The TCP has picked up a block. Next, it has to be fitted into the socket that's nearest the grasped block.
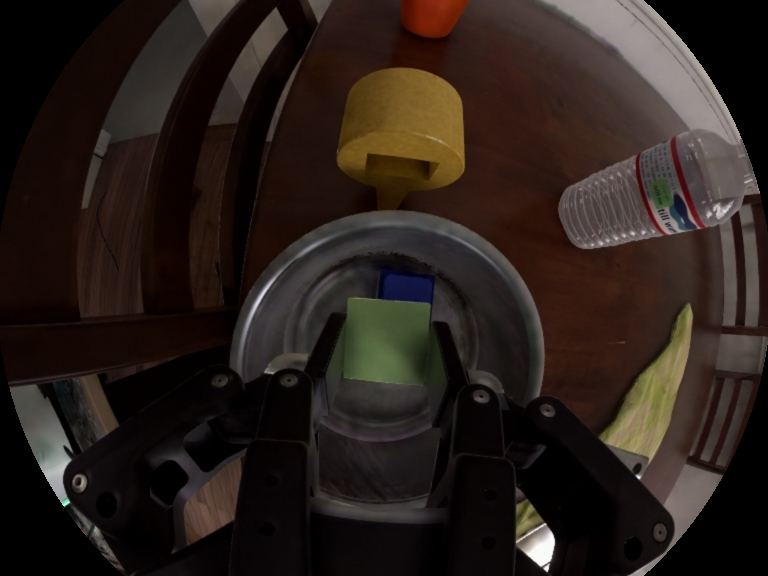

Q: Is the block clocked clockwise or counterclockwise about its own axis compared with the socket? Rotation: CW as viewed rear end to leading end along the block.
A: Counterclockwise
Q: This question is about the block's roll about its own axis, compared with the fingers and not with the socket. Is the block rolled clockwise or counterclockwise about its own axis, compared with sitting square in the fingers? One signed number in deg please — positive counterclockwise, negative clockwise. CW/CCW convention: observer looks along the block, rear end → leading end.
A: 6
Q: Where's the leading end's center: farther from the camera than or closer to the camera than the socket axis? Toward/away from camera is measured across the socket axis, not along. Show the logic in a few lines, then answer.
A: Leading end at (390, 300), socket at (400, 167)
Gap along the axis ≈ 61.3 mm
Pushed straight in, it lands at (401, 162)
Its miss has a component of 4.9 px closer to the camera
Scale that way ≈ 0.99 px/mm
Offset = 4.9 / 0.99 = 4.9 mm
=> Closer
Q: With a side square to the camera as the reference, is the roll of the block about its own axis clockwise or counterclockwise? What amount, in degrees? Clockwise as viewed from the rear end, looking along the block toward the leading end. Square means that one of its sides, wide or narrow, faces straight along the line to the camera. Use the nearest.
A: 5 degrees counterclockwise
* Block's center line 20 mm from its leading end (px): (387, 348)
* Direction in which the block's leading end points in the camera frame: [0.07, -1.00, 0.03]
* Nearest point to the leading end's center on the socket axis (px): (389, 300)
